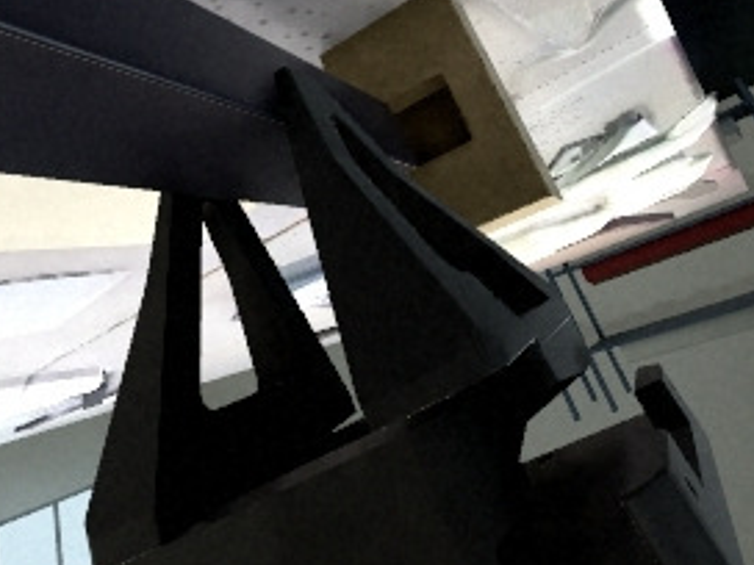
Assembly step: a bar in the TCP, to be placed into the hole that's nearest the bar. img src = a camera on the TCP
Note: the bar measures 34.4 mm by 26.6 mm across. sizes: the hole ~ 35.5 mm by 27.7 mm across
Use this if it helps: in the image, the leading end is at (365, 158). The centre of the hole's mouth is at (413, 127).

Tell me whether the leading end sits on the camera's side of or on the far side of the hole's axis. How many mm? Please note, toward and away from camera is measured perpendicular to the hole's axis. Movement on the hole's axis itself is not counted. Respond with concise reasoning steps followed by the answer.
Leading end at (365, 158), hole at (413, 127)
Gap along the axis ≈ 6.2 mm
Pushed straight in, it lands at (372, 160)
Its miss has a component of 26.5 px away from the camera
Scale that way ≈ 2.49 px/mm
Offset = 26.5 / 2.49 = 10.6 mm
Answer: far side, 10.6 mm

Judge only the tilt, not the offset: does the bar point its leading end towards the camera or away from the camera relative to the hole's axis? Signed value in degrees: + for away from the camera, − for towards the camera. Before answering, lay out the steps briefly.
If it were straight, the bar would be seen about 28° from end-on
It's seen about 28° from end-on
Its rear end leans 28 - 28 = 0°
Answer: 0

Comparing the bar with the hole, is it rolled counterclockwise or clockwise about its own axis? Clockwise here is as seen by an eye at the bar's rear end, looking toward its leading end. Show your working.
Across its leading end, its midline runs from (327, 181) to (404, 133)
Matched to the hole, that would run from (326, 178) to (405, 136)
So it's rolled about 4° counterclockwise
Answer: counterclockwise

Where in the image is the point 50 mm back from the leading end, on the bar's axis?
(284, 133)

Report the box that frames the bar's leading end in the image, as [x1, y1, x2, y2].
[315, 102, 421, 214]

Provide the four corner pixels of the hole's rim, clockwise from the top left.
(360, 116), (441, 71), (474, 139), (385, 183)

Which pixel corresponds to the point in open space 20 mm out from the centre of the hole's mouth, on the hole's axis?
(390, 116)
